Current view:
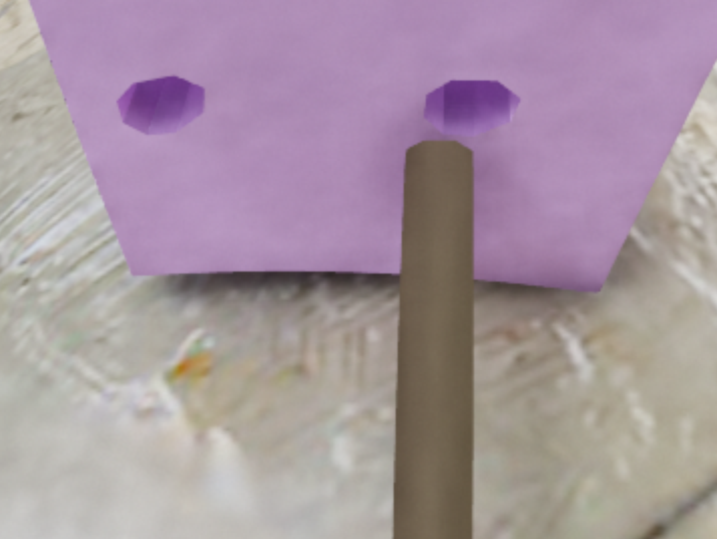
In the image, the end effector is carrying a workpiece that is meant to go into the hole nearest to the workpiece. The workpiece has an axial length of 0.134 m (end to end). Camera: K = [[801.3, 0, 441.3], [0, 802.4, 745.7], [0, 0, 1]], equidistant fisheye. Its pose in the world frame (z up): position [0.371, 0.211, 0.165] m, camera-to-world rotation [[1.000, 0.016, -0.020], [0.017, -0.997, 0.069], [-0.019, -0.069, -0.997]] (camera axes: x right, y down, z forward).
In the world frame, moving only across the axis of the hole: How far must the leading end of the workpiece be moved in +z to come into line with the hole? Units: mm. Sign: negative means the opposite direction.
0.0
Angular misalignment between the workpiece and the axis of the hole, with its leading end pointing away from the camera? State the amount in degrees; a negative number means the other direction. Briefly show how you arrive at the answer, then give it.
Leading end at (438, 157)
50 mm back along its center line: (434, 400)
If it were straight, that would be at (432, 390)
The difference has a component of 10.1 px away from the camera
At about 3.18 px/mm, that's 10.1 / 3.18 = 3.2 mm
Its rear end leans asin(3.2 / 50) = 4° that way, so its leading end points toward the camera
Answer: -4
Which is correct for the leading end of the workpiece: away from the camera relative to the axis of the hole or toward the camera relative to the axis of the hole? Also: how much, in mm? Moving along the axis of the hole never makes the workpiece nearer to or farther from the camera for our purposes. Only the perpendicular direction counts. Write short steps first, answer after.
Leading end at (438, 157), hole at (471, 108)
Gap along the axis ≈ 14.3 mm
Pushed straight in, it lands at (440, 108)
Its miss has a component of 0.3 px away from the camera
Scale that way ≈ 3.76 px/mm
Offset = 0.3 / 3.76 = 0.1 mm
Answer: away, 0.1 mm
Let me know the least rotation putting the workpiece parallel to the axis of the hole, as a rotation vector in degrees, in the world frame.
[-4, 0, 0]
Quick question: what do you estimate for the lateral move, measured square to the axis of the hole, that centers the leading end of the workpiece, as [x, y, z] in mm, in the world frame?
[5.8, 0.0, 0.0]
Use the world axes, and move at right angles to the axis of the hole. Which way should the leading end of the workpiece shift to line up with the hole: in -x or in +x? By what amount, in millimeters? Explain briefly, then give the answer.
Move right ≈ 5.8 mm, along [1.00, 0.00, -0.01]
Move away from the camera ≈ -0.1 mm, along [-0.01, 0.00, -1.00]
x: 5.8 × 1.0 + -0.1 × -0.01 = 5.8 mm
Answer: +x, 5.8 mm
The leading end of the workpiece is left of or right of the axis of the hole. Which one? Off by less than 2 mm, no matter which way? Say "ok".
left
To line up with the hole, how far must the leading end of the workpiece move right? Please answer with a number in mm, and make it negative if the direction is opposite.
5.8
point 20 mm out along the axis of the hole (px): (471, 178)
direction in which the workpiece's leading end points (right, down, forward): [0.01, -1.00, 0.01]
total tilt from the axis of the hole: 4°
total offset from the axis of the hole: 5.8 mm
